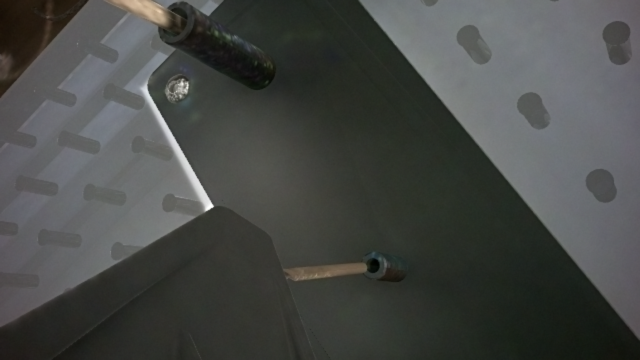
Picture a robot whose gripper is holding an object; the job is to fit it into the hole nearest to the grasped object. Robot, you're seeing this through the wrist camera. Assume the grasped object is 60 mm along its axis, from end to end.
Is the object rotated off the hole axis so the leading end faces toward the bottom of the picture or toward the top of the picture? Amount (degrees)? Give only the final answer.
up, 5 degrees
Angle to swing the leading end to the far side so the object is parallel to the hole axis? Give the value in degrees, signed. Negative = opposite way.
-1
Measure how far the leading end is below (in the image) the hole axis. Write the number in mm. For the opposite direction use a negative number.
+0.8
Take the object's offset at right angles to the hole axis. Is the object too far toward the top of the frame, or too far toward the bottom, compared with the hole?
Too far toward the bottom
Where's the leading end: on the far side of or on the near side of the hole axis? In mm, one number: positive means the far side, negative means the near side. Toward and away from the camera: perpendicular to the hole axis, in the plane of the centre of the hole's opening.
-2.3
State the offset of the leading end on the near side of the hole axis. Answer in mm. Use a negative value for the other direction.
+2.3
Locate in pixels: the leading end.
[362, 267]
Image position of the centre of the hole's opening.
[372, 265]
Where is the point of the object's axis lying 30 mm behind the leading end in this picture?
[294, 274]
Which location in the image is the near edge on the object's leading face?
[367, 268]
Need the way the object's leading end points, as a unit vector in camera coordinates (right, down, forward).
[0.45, 0.08, 0.89]
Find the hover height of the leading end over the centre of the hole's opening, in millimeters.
10.7 mm
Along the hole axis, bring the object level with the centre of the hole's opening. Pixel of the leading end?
[381, 270]
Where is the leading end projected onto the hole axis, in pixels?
[353, 262]
